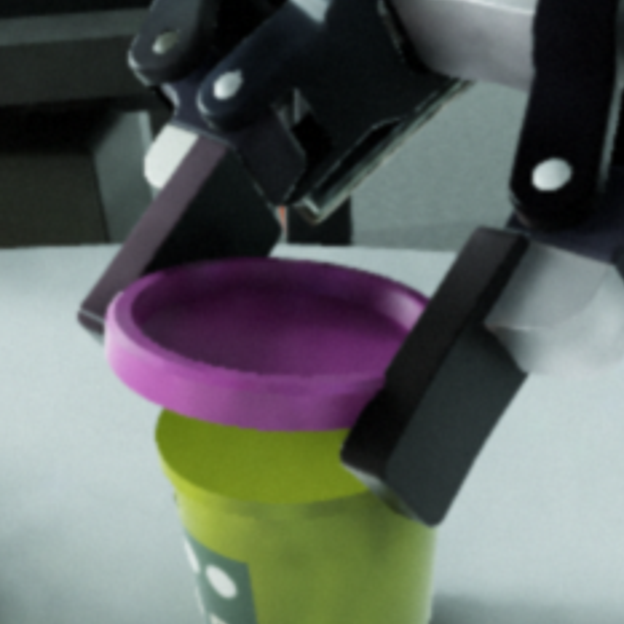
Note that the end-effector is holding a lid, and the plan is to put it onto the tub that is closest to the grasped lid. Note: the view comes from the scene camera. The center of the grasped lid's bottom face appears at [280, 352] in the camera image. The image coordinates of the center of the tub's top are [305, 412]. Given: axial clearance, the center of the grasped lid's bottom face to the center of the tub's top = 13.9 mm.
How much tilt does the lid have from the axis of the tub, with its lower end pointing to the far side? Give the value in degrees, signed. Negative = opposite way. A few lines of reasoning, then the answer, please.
If it were straight, the lid would be seen about 62° from end-on
It's seen about 66° from end-on
Its back end leans 66 - 62 = 4° to the far side, so its lower end points to the near side
So: -4

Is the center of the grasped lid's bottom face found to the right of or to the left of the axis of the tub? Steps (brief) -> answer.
Lower end at [280, 352], tub at [305, 412]
Gap along the axis ≈ 13.9 mm
Pushed straight on, it lands at [288, 432]
Its miss has a component of 18.3 px left
Scale that way ≈ 6.53 px/mm
Offset = 18.3 / 6.53 = 2.8 mm
So: left

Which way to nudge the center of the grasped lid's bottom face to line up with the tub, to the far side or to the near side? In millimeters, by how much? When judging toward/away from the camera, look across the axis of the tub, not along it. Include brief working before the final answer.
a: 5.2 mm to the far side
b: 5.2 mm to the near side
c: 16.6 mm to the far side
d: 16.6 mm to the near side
Lower end at [280, 352], tub at [305, 412]
Gap along the axis ≈ 13.9 mm
Pushed straight on, it lands at [288, 432]
Its miss has a component of 17.9 px to the near side
Scale that way ≈ 3.47 px/mm
Offset = 17.9 / 3.47 = 5.2 mm
So: a

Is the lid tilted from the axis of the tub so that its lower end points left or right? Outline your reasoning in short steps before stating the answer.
Lower end at [280, 352]
10 mm back along its center line: [284, 288]
If it were straight, that would be at [273, 290]
The difference has a component of 11.2 px right
At about 7.03 px/mm, that's 11.2 / 7.03 = 1.6 mm
Its back end leans asin(1.6 / 10) = 9° that way, so its lower end points left
So: left
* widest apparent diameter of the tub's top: 301 px
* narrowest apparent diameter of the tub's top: 160 px
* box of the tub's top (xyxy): [155, 341, 455, 503]
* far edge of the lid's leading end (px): [273, 291]
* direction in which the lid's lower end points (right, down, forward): [-0.08, 0.93, 0.35]
